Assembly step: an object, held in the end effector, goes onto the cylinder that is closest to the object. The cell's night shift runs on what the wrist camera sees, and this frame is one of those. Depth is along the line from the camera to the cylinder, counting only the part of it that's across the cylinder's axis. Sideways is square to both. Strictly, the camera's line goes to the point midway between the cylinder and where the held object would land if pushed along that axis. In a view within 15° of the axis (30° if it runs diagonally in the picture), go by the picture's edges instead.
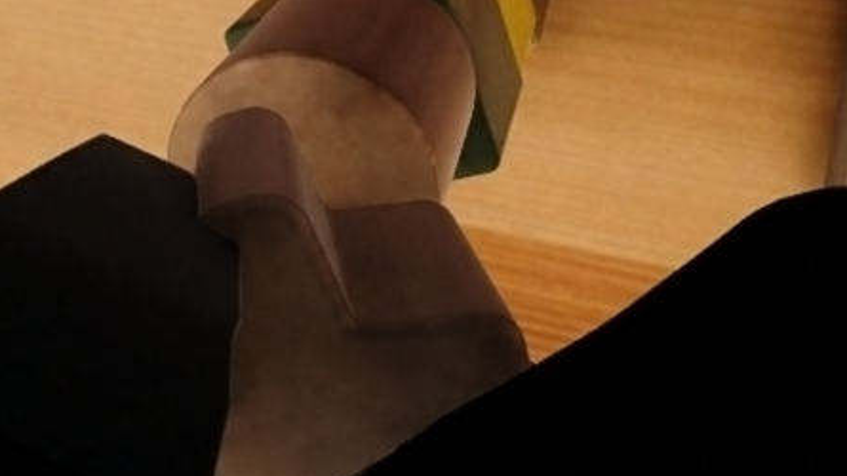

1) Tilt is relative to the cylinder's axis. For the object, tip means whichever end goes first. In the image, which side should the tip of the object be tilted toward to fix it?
Right
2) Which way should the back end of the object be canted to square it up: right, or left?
It should be canted left.
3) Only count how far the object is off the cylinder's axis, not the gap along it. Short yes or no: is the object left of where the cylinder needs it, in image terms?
No
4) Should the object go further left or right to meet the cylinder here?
left
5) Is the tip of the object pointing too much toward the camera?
No
